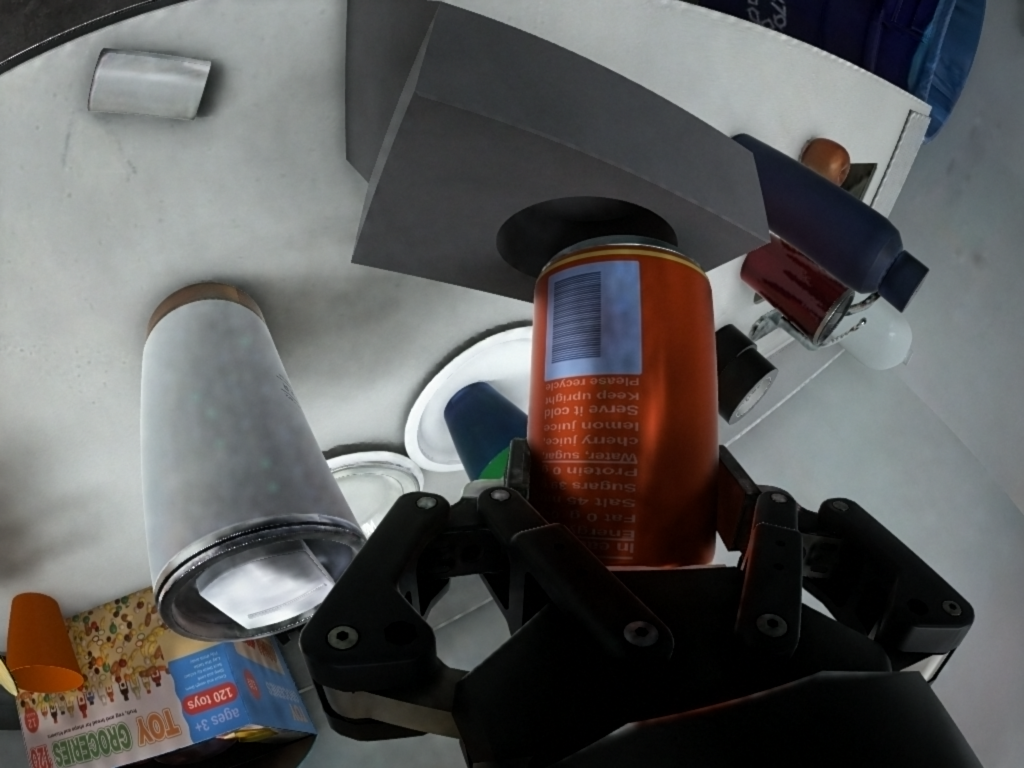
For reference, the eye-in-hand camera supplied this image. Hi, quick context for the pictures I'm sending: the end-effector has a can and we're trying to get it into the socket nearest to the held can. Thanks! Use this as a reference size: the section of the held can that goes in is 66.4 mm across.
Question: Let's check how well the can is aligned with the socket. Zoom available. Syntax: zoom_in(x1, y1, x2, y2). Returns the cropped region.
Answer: zoom_in(390, 220, 930, 760)
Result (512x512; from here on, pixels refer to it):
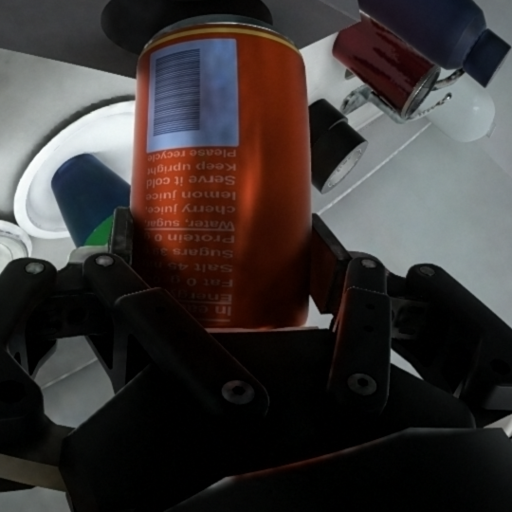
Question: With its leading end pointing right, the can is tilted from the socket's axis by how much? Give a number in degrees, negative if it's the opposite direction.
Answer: 0.2
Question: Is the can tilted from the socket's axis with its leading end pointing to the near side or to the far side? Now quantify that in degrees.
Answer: Near side, 0.7°
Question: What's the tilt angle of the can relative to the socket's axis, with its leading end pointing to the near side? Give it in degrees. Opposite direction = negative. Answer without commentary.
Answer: 0.7
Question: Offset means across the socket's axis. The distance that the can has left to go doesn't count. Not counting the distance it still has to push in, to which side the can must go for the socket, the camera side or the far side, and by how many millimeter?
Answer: To the camera side, 7 mm.
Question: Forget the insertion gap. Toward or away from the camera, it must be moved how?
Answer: Toward the camera
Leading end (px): (220, 45)
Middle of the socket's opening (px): (186, 26)
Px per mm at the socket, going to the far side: 1.2
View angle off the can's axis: 63.9°
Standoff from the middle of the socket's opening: 0.005 m
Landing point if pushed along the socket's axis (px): (220, 35)
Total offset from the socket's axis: 0.015 m
